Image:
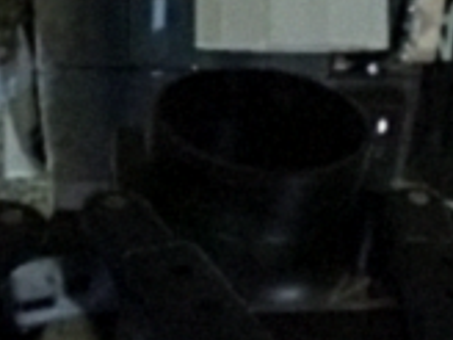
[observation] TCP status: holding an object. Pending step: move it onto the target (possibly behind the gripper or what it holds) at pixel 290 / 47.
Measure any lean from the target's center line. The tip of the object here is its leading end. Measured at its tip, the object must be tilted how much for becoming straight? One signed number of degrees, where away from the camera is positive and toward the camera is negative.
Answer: +25°

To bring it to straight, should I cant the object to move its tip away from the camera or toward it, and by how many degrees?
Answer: Tip away from the camera, 25°

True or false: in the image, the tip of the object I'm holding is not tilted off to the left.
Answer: True

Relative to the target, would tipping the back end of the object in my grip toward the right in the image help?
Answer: Yes

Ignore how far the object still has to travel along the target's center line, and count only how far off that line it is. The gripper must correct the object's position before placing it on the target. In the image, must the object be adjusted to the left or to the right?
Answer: To the right

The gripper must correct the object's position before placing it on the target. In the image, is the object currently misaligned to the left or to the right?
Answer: To the left
